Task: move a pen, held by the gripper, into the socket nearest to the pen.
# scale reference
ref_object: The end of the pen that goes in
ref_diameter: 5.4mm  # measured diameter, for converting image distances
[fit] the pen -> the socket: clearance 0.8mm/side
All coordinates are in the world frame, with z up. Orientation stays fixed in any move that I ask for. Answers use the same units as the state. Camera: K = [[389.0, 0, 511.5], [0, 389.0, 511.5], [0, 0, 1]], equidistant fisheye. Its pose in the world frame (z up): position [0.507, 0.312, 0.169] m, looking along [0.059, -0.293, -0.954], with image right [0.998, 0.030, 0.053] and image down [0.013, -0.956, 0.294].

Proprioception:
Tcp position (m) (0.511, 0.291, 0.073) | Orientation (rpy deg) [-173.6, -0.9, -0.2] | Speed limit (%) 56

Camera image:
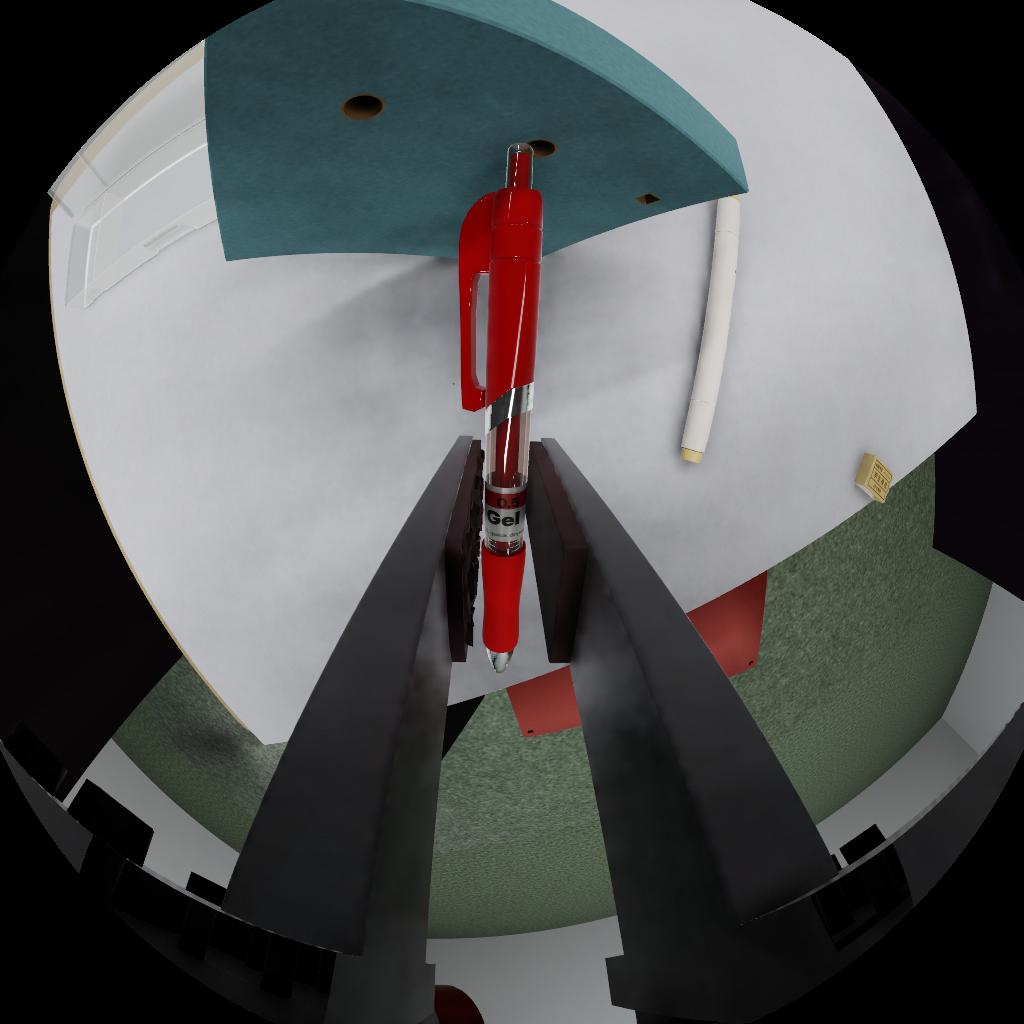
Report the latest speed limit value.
56%

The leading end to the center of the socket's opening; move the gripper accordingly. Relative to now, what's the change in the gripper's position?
(0.004, 0.002, -0.003)

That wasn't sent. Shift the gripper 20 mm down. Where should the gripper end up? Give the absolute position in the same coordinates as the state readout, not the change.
(0.511, 0.291, 0.053)
